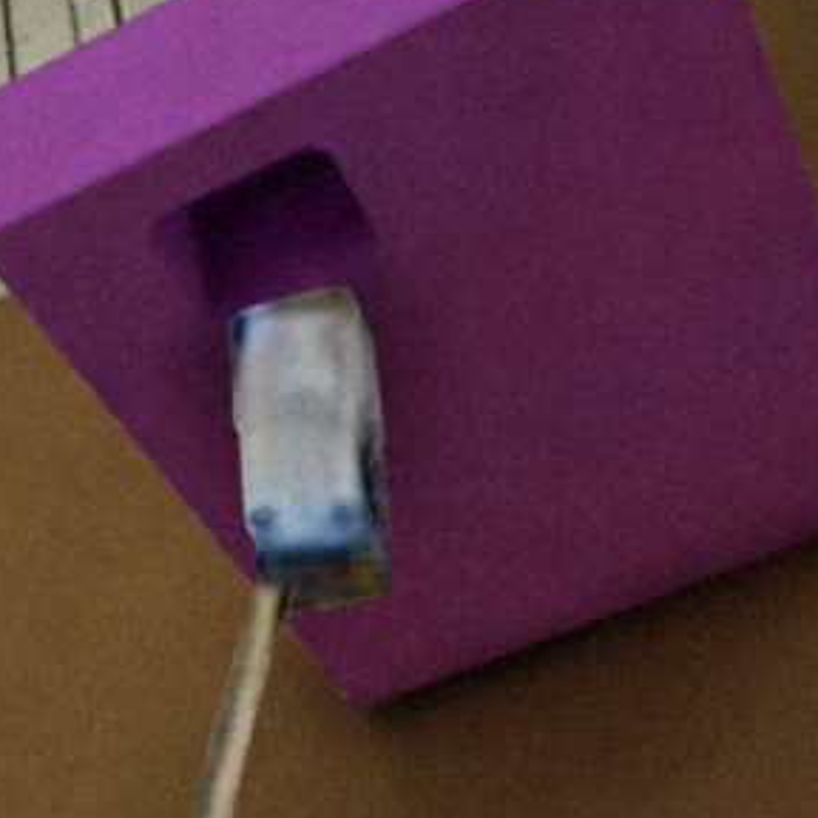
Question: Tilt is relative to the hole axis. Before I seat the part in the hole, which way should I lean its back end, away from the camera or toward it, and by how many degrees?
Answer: Toward the camera, by 3 degrees.

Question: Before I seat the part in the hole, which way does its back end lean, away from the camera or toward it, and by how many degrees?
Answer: Away from the camera, by 3 degrees.

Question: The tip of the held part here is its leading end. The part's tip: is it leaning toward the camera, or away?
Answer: toward

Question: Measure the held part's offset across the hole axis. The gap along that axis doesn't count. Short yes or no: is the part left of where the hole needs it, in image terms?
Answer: No

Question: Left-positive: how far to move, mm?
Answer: 2 mm

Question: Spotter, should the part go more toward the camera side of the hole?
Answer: Yes

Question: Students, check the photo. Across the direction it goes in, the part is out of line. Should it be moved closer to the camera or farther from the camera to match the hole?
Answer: Closer

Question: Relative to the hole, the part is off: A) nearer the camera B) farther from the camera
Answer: B

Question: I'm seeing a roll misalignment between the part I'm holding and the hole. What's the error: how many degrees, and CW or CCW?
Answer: 7° CW

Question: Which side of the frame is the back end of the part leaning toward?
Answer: Left
